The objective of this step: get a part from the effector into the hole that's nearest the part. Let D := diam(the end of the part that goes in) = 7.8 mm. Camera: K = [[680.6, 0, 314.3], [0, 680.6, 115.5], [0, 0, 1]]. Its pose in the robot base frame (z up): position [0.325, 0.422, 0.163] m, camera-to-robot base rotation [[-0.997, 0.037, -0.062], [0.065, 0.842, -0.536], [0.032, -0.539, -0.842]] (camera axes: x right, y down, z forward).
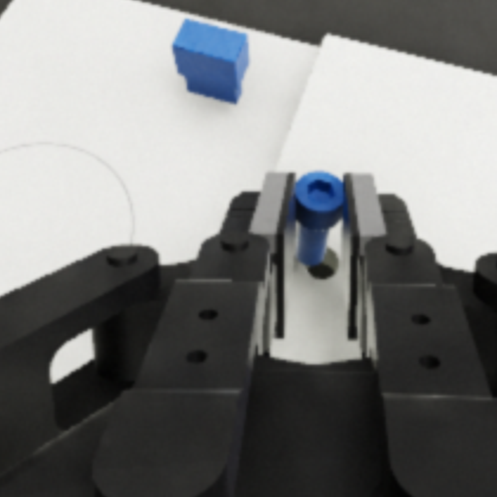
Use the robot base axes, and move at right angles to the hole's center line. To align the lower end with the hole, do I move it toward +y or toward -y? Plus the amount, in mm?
1.5 mm +y
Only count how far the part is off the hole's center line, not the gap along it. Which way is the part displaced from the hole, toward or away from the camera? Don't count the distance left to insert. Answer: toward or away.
away
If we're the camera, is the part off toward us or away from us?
away from us
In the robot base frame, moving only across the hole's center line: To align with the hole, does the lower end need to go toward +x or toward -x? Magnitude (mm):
3.2 mm -x
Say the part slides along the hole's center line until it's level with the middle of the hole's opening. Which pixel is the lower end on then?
[309, 257]
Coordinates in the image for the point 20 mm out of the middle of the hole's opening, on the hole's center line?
[325, 232]
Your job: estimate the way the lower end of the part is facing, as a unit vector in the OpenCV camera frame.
[-0.10, 0.70, 0.71]
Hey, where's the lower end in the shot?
[309, 254]
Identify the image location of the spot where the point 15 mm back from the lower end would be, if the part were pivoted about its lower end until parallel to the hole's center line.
[311, 231]
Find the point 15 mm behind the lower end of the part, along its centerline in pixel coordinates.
[315, 220]
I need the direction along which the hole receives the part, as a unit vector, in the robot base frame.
[0.00, 0.00, -1.00]
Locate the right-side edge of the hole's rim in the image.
[338, 263]
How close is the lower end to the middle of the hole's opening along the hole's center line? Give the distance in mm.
2.3 mm
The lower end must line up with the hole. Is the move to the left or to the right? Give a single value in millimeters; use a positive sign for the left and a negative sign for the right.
-3.4
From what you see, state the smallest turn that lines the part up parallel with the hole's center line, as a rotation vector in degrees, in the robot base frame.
[-12, 5, 0]
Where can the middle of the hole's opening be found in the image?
[321, 262]
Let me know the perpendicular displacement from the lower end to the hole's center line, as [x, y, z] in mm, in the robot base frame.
[-3.2, 1.5, 0.0]
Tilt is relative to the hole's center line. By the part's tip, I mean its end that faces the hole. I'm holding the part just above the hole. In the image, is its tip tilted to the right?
No
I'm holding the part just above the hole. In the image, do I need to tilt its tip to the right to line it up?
Yes
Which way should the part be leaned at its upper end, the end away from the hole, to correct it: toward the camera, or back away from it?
Toward the camera
